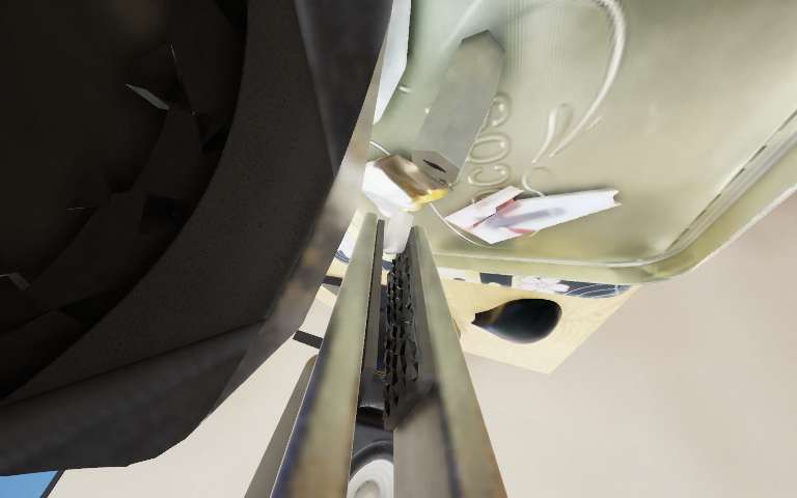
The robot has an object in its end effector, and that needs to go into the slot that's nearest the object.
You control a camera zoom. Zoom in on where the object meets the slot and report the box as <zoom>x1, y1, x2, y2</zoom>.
<zoom>340, 130, 500, 290</zoom>
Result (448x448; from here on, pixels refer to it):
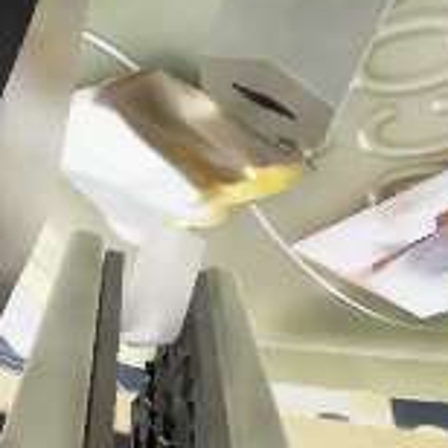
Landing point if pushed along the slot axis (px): (239, 102)
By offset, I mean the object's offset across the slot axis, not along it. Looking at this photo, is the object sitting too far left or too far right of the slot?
It's sitting too far left.
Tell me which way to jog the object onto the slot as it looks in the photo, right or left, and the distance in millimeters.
Right, 2 millimeters
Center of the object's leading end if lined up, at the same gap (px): (200, 232)
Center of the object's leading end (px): (179, 227)
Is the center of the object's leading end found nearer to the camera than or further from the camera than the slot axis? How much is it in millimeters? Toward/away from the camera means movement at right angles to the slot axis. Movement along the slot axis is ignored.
3 mm further
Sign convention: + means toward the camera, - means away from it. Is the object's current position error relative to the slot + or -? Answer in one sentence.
The error is -.
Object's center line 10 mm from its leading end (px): (157, 295)
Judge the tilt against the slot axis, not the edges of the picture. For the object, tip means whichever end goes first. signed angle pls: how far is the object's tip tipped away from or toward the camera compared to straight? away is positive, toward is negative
+29°
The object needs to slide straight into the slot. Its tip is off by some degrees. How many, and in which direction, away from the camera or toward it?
29 degrees, away from the camera.
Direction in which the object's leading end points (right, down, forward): [0.25, -0.82, 0.51]
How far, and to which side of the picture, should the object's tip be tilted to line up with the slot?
7° to the right
